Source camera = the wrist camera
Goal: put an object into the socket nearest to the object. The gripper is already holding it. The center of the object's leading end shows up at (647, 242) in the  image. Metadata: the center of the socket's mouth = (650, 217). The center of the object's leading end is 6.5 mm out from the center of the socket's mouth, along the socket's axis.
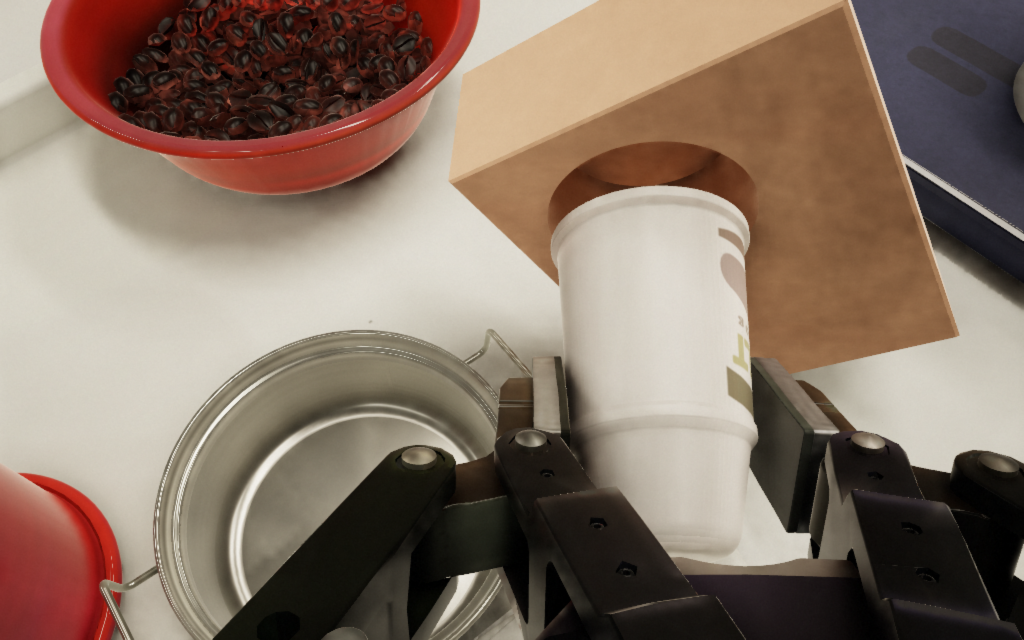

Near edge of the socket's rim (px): (647, 142)
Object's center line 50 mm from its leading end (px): (660, 448)
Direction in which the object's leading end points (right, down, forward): [0.03, -0.90, 0.43]
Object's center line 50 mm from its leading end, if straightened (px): (658, 439)
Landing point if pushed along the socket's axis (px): (646, 220)
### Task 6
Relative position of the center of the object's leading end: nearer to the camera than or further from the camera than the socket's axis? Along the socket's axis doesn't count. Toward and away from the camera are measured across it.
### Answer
Further
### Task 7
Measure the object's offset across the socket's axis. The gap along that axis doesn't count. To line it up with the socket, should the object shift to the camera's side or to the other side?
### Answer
the camera's side
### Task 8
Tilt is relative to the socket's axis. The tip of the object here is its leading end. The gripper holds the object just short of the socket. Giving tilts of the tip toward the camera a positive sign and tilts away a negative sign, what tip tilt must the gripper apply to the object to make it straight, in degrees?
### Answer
-6.9°
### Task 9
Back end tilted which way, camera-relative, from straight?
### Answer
Away from the camera.
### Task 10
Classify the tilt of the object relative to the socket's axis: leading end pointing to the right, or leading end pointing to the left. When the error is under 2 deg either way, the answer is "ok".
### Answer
ok
